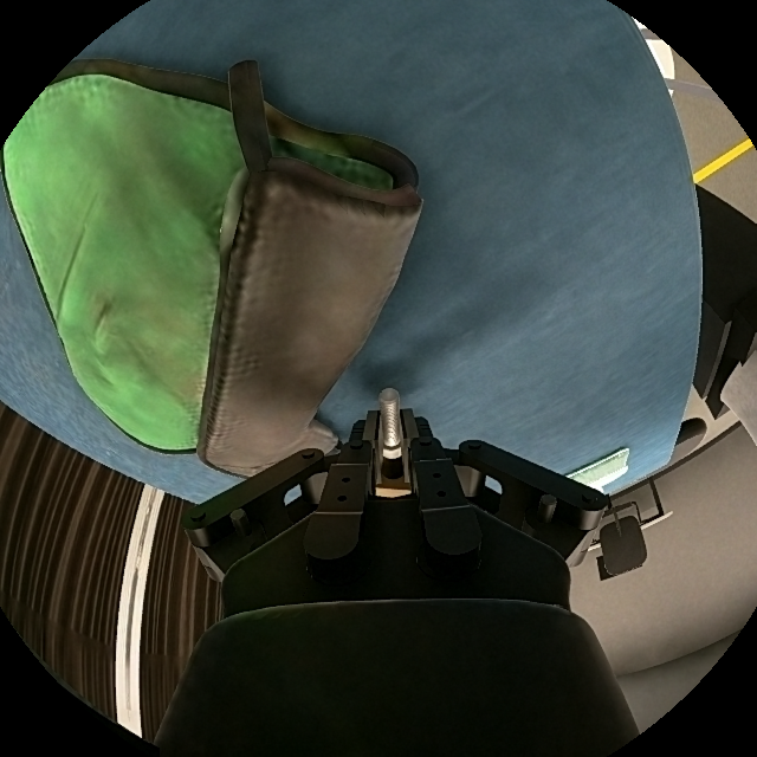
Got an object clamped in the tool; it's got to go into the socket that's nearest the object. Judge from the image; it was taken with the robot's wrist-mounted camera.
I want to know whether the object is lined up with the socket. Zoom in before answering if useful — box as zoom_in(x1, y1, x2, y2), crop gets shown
zoom_in(300, 380, 430, 510)
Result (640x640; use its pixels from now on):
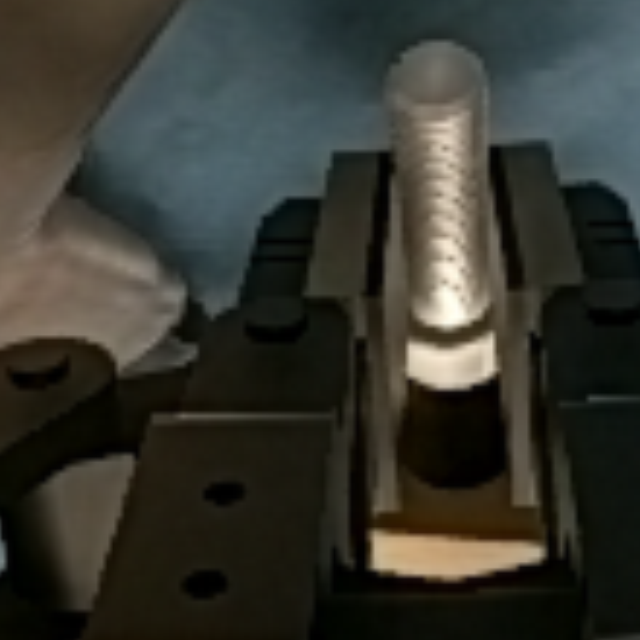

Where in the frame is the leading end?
x=450, y=334

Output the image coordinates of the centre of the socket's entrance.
x=459, y=424

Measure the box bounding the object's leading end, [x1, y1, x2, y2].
[385, 279, 516, 392]

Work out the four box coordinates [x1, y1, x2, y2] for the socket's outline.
[390, 361, 529, 489]

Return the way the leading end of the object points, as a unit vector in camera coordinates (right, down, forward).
[0.06, 0.68, 0.73]

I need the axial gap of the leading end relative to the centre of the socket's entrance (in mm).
2.3 mm

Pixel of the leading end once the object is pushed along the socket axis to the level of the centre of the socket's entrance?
x=453, y=343

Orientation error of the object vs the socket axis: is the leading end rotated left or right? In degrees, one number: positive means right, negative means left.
-9

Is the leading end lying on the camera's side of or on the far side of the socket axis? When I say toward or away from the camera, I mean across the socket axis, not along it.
Far side

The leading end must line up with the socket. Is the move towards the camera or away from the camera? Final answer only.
Towards

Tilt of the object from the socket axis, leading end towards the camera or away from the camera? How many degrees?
0°
